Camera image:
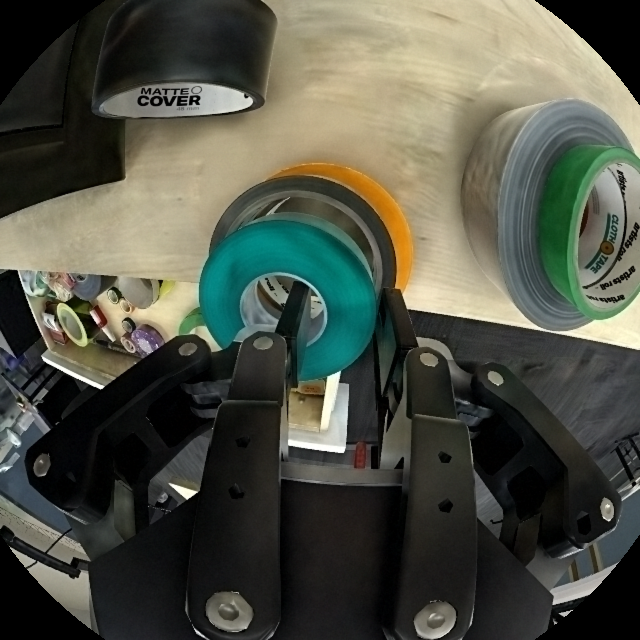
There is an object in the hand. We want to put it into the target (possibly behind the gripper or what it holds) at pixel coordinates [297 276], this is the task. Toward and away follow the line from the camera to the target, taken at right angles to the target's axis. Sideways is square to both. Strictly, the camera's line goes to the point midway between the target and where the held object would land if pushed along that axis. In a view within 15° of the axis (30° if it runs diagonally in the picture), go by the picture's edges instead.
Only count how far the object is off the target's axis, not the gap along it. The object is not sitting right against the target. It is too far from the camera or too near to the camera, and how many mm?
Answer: Too far from the camera, by 3.7 mm.
